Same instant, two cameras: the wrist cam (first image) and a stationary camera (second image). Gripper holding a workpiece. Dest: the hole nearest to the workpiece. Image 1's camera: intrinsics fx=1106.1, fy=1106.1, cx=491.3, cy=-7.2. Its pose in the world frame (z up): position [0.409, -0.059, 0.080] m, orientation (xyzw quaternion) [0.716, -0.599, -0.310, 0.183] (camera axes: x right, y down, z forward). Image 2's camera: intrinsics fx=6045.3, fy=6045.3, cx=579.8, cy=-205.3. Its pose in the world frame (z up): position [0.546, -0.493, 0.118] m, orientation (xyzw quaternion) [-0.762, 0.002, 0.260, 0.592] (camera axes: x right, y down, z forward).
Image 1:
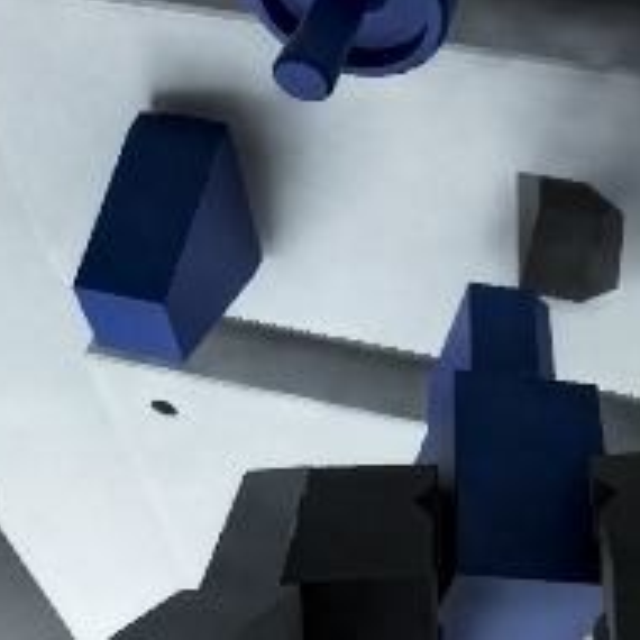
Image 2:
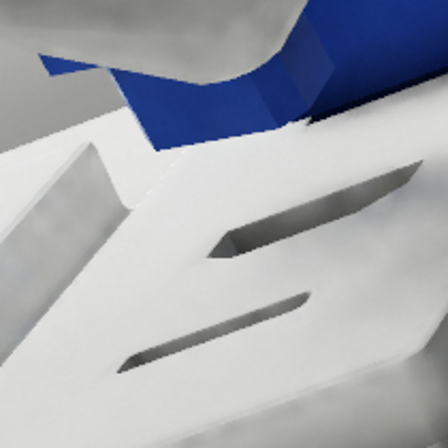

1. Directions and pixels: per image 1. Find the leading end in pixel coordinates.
[489, 340]

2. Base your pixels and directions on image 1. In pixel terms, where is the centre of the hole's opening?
[564, 242]

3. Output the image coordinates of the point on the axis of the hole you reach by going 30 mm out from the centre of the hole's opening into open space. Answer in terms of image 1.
[495, 557]

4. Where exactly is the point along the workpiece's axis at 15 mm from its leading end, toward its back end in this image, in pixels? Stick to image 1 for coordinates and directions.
[496, 496]

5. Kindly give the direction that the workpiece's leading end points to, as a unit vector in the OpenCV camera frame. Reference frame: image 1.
[-0.04, -0.63, 0.78]

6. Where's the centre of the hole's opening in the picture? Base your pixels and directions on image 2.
[313, 211]

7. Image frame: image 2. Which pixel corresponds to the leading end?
[235, 111]

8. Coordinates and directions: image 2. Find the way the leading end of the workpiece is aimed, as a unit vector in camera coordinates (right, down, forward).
[0.42, 0.81, 0.41]

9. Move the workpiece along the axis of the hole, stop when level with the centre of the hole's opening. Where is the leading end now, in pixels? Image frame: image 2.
[280, 208]

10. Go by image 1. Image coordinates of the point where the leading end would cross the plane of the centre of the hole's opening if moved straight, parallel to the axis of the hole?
[509, 261]

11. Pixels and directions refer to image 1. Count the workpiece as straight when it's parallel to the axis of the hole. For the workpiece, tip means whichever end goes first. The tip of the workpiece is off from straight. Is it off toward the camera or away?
away

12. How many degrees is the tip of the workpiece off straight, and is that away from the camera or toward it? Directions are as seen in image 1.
4°, away from the camera

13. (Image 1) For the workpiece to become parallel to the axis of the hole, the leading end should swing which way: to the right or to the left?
right

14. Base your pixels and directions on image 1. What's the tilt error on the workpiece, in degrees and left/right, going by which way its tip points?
15° left

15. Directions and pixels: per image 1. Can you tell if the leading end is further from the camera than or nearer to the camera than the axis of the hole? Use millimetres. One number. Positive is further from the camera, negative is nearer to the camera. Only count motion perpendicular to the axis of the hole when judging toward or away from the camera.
5.4

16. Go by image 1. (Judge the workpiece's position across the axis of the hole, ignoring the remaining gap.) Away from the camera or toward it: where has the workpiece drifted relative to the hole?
Away from it

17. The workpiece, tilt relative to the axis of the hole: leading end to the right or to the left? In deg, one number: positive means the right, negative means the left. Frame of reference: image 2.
4

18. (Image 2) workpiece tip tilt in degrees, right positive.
4
